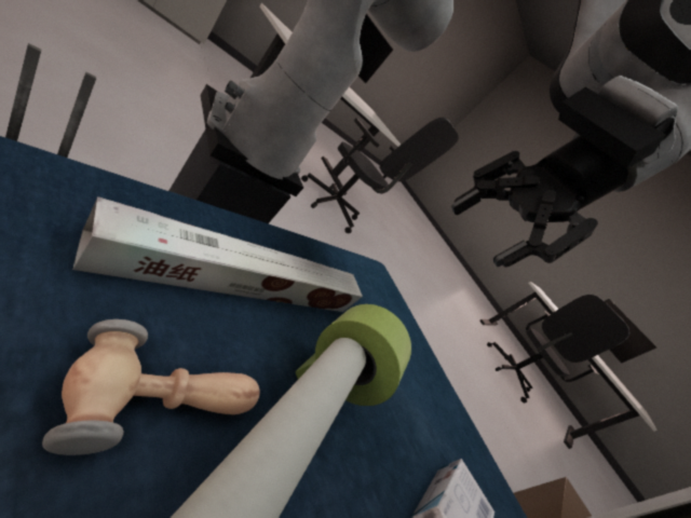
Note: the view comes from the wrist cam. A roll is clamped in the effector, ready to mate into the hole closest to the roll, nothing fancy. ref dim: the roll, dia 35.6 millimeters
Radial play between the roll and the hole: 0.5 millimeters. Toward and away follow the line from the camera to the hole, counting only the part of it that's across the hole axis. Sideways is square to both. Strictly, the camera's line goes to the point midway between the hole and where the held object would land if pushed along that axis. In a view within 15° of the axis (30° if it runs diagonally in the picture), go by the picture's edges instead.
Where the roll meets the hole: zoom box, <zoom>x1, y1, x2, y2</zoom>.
<zoom>240, 290, 420, 470</zoom>
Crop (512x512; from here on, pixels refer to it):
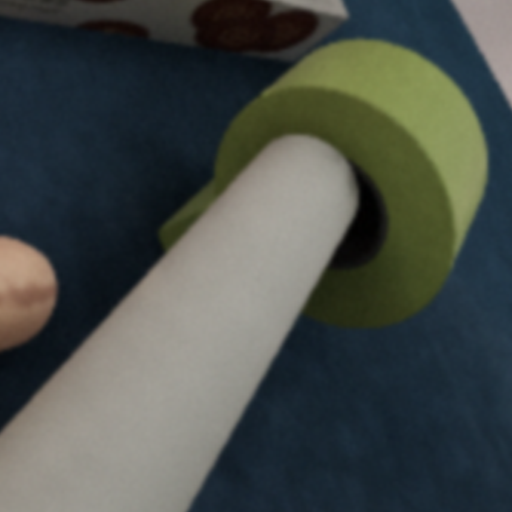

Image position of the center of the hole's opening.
[327, 210]

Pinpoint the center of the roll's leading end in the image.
[304, 188]

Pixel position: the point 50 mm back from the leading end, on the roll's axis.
[243, 270]

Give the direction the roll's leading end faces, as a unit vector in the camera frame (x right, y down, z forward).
[0.32, -0.13, 0.94]

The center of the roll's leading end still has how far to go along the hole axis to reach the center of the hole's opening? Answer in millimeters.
3 mm

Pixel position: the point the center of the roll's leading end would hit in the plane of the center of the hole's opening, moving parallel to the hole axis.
[308, 183]

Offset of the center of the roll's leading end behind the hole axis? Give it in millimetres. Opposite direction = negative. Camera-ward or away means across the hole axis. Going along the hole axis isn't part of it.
-3

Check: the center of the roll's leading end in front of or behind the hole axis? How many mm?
In front, 3 mm

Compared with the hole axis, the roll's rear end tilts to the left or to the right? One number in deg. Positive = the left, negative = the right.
-2

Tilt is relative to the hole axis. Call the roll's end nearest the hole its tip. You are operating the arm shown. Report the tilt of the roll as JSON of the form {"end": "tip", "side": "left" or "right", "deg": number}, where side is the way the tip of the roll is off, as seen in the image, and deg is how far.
{"end": "tip", "side": "left", "deg": 2}

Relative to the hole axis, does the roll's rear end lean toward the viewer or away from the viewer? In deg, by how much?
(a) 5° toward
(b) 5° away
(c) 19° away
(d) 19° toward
a

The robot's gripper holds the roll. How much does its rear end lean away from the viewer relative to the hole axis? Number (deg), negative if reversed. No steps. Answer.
-5
